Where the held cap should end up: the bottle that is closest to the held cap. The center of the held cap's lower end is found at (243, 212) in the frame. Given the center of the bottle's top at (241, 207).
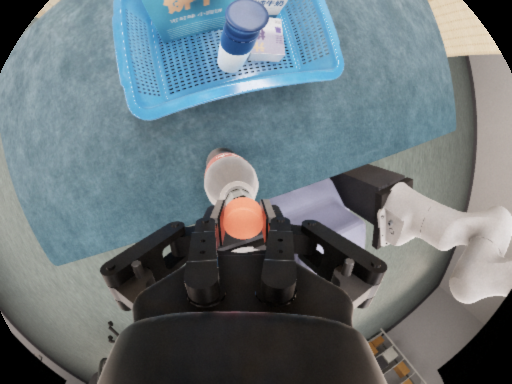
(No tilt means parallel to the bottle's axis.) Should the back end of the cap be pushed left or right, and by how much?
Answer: Right, 12°

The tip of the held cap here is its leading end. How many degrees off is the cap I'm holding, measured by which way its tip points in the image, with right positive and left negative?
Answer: 12°

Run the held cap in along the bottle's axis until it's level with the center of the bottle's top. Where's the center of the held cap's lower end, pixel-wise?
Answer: (242, 209)

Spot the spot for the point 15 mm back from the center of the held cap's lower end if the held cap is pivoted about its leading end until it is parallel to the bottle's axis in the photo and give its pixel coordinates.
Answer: (246, 220)

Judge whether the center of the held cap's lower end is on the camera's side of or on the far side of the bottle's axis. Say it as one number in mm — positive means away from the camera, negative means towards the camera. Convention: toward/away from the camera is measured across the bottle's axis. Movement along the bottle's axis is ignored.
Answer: 1.8

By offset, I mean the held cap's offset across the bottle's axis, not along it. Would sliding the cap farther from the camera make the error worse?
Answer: Yes

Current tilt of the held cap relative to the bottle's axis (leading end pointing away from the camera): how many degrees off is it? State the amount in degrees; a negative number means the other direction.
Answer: -8

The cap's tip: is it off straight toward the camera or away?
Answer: Toward, by 8°.

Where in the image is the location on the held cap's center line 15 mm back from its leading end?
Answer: (243, 224)

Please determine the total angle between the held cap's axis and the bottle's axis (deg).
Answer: 15°
